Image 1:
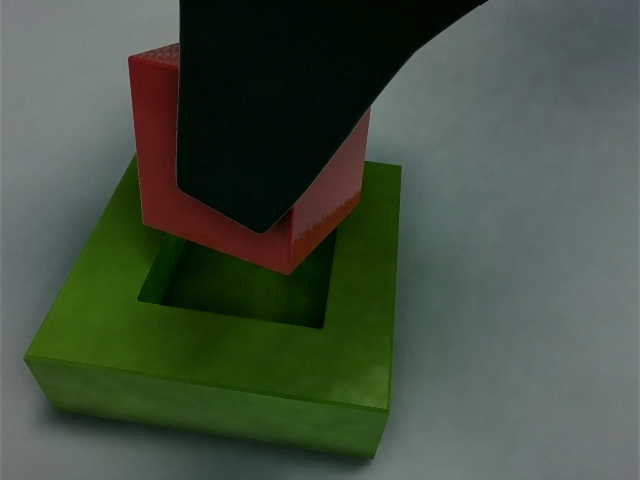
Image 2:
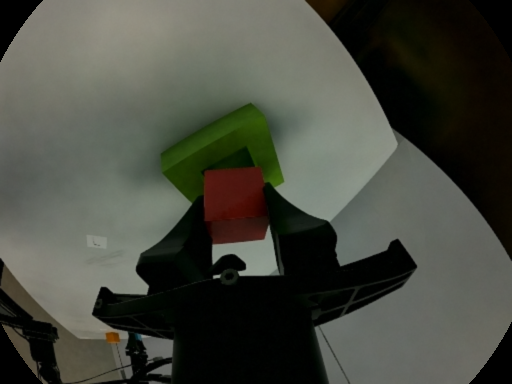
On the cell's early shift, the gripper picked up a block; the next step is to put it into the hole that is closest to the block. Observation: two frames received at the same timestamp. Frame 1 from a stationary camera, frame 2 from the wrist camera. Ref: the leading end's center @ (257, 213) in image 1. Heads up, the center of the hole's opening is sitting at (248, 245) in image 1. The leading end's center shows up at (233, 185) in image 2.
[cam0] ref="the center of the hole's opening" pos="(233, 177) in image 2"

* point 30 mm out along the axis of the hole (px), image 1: (245, 158)
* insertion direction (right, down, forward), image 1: [-0.07, 0.67, 0.74]
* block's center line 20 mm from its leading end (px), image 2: (235, 207)
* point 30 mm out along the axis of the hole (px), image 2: (246, 203)
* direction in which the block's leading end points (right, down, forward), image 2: [-0.15, -0.81, 0.57]
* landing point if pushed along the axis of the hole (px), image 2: (229, 177)
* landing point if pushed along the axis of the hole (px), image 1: (258, 239)

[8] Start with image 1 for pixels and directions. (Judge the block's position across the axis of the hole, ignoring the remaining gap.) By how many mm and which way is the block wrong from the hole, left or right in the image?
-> 2.6 mm right

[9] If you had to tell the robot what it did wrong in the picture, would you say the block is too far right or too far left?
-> I'd say it's too far right.

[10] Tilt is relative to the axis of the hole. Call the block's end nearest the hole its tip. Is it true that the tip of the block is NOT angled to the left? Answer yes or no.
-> no

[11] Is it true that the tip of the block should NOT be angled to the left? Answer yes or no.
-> yes

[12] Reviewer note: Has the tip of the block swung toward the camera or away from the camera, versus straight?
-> The tip has swung 16° toward the camera.

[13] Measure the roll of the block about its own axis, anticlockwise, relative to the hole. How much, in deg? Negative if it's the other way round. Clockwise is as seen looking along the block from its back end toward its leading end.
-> -20

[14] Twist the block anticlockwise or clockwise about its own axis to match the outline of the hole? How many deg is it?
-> 20° anticlockwise

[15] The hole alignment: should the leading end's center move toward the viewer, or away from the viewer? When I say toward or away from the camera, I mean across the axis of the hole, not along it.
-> toward

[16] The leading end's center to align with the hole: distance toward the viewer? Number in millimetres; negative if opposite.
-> 2.3
